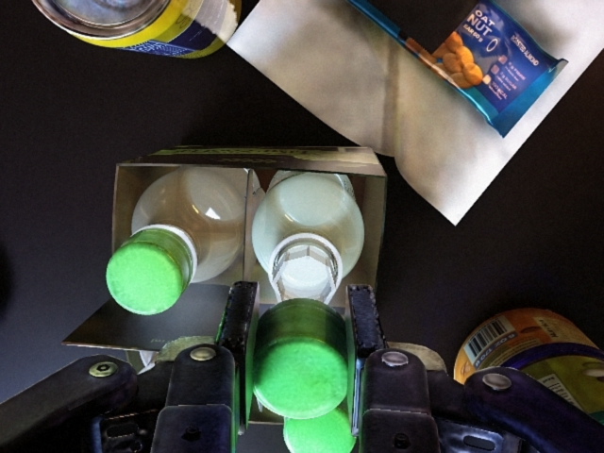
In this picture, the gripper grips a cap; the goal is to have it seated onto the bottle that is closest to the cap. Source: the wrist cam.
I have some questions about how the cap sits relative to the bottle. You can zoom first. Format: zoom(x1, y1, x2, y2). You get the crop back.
zoom(190, 230, 410, 450)
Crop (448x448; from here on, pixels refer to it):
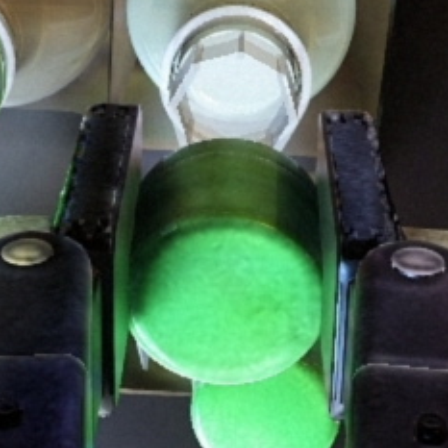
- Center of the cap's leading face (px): (227, 223)
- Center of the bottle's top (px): (233, 114)
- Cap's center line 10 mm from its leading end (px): (226, 267)
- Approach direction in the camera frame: [0.03, -0.23, 0.97]
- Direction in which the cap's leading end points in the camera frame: [0.02, -0.37, 0.93]

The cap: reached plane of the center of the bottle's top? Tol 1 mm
No
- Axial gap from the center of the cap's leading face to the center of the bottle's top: 36.8 mm
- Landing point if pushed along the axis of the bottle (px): (234, 129)

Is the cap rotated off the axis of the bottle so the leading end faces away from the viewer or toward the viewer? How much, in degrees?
8.6 degrees toward

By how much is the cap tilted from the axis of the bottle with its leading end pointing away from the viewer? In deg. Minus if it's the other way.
-8.6

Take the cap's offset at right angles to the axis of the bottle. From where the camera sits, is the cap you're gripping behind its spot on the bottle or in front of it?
Behind
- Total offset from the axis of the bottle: 2.7 mm
